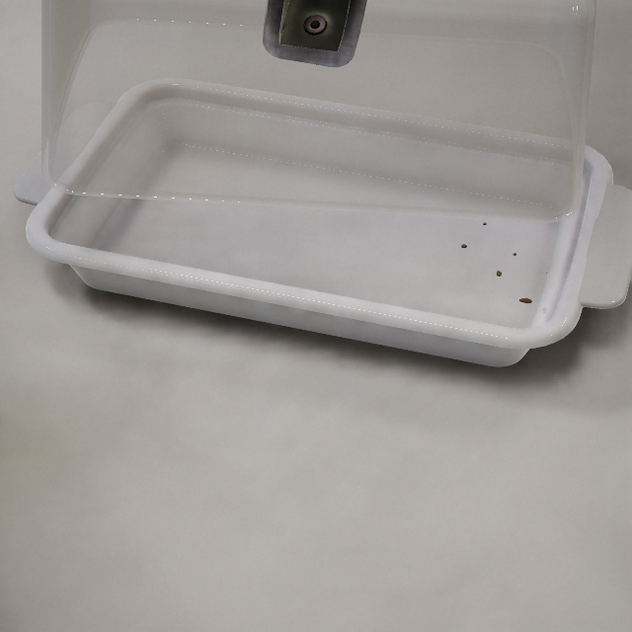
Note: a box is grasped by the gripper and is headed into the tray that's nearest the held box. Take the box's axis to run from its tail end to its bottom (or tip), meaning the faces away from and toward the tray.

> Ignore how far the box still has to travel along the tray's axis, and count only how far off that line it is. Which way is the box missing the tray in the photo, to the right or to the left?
It's missing it to the left.
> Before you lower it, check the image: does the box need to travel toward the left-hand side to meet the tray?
No
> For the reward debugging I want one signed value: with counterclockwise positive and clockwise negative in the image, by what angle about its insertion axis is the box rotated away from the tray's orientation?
14°
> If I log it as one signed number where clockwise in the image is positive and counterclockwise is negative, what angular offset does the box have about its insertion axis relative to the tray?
-14°
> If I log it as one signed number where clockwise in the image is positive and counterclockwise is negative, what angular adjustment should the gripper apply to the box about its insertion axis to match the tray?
14°
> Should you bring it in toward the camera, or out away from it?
In toward the camera
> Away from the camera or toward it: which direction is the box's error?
Away from the camera.
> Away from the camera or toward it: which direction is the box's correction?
Toward the camera.
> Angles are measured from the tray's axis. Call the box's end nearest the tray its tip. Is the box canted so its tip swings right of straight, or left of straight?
Left
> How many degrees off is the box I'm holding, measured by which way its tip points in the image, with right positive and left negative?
-2°
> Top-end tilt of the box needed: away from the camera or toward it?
The top end needs tilting 4° away from the camera.
